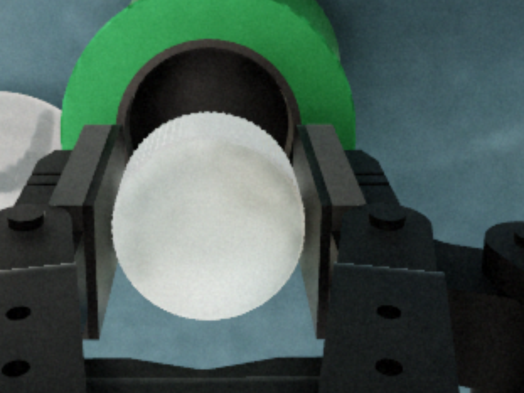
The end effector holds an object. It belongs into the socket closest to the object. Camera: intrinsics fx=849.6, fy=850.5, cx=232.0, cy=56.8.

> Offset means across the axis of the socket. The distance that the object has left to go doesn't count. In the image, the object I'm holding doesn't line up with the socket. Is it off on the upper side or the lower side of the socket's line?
lower

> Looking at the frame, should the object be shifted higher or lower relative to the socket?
Higher

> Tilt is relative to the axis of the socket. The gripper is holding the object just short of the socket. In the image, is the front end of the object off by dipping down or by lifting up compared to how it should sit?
up

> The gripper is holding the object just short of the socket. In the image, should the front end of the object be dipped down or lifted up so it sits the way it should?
down
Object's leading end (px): [209, 197]
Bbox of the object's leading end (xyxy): [120, 111, 297, 281]
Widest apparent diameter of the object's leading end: 177 px
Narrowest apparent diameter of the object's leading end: 170 px
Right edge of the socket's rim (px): [293, 131]
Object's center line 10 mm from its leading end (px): [209, 215]
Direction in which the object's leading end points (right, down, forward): [-0.02, -0.15, 0.99]
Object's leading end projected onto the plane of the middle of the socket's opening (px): [209, 177]
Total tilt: 5°
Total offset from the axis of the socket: 0.9 cm
